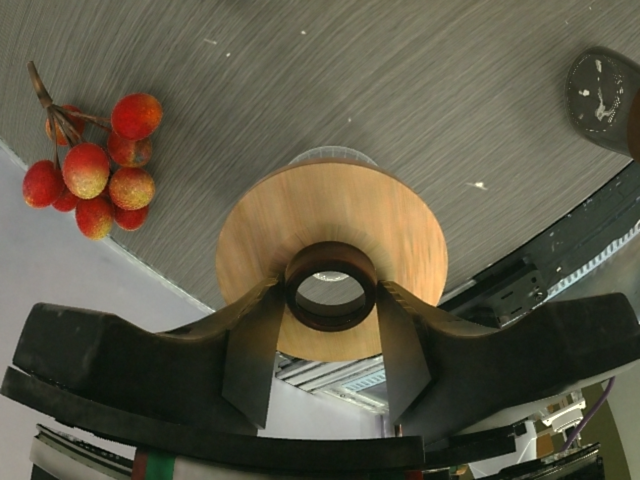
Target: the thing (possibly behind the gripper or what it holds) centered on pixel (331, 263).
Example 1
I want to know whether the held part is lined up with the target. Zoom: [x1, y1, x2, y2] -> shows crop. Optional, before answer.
[180, 90, 530, 440]
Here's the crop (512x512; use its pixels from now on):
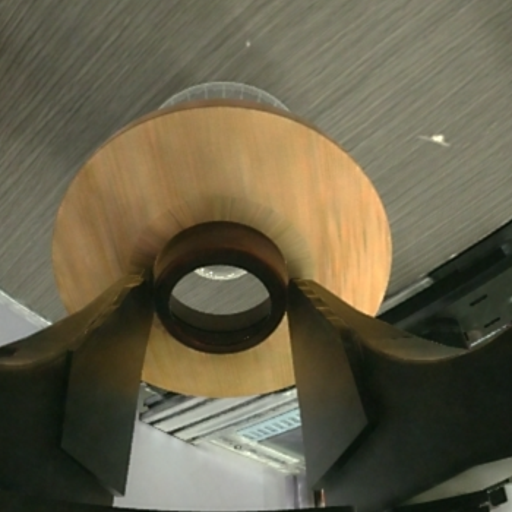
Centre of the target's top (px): (220, 254)
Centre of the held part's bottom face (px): (221, 263)
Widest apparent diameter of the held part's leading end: 320 px
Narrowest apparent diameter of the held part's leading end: 278 px
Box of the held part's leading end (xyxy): [61, 99, 381, 377]
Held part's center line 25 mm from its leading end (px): (220, 304)
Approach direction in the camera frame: [0.05, -0.62, 0.78]
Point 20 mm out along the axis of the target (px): (219, 287)
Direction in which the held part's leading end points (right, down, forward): [0.05, -0.44, 0.90]
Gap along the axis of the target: 25 mm
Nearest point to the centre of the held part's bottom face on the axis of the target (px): (219, 297)
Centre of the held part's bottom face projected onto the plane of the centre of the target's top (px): (222, 220)
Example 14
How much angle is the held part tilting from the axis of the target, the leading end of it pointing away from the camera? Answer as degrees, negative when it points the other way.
12
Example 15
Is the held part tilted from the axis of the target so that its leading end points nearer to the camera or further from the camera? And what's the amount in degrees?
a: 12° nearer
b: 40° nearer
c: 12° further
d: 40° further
c
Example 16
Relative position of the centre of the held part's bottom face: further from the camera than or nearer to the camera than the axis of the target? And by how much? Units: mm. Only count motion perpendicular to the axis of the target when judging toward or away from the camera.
Nearer, 19 mm
